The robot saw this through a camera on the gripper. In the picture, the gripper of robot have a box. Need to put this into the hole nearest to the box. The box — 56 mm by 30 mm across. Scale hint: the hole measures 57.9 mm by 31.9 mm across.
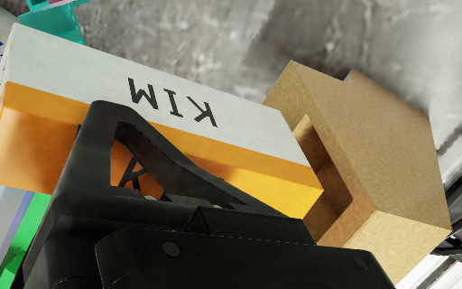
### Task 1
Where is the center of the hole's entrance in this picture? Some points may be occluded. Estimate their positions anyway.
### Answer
(307,178)
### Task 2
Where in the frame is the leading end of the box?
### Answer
(283,172)
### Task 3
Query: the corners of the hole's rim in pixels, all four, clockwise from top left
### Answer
(306,113), (354,199), (309,251), (271,161)
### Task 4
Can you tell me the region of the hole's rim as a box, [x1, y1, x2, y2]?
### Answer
[271, 113, 354, 251]
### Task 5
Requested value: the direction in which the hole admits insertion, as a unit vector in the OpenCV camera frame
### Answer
[0.85, 0.25, 0.47]
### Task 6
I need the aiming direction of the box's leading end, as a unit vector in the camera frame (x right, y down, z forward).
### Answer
[0.85, 0.24, 0.46]
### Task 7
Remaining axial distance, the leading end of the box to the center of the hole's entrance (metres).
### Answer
0.0123 m
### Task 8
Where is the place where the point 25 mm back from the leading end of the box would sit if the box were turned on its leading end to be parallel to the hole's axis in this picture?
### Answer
(235,158)
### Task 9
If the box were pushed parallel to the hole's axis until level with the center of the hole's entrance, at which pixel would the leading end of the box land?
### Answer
(305,178)
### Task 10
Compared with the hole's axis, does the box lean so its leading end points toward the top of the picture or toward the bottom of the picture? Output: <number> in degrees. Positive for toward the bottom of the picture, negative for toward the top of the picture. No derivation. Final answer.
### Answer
-0.8
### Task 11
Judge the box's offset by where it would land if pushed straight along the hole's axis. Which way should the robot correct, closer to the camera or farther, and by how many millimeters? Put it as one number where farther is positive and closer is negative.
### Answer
-1.8 mm
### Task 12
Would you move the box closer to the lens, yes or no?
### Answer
Yes
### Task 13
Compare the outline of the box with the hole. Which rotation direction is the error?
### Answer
Counterclockwise
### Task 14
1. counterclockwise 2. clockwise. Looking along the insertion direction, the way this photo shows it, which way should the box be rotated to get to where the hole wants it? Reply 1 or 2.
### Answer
2
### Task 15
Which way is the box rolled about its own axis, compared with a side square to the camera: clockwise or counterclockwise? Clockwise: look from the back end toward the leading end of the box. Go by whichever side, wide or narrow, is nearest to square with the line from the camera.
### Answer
clockwise
